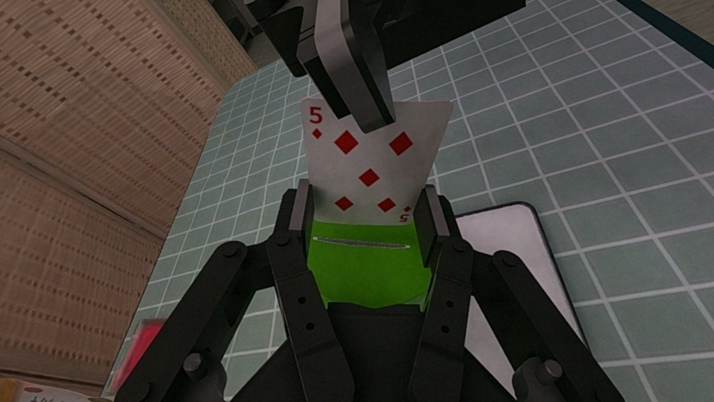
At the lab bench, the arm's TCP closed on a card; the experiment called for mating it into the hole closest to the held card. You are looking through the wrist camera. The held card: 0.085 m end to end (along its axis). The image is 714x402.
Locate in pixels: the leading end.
(362, 223)
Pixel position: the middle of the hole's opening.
(362, 243)
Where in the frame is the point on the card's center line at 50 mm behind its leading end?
(370, 166)
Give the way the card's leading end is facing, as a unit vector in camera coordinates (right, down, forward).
[-0.06, 0.56, 0.82]
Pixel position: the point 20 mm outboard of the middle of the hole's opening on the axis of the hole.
(367, 221)
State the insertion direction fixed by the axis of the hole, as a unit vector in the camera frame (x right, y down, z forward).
[-0.15, 0.74, 0.66]
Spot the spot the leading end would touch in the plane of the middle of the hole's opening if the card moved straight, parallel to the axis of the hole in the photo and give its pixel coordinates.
(356, 250)
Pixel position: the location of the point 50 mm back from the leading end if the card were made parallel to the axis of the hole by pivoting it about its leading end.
(379, 149)
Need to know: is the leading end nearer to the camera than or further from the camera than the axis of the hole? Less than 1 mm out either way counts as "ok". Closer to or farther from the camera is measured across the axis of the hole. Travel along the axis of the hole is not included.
nearer
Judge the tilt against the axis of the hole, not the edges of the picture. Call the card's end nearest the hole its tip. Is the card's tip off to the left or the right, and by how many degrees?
The right, 2.6°
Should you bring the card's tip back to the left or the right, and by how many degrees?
The left, 2.6°
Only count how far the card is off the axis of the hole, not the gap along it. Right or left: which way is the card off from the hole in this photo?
It's off to the left.
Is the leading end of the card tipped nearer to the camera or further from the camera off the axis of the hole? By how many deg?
further, 14.5 degrees
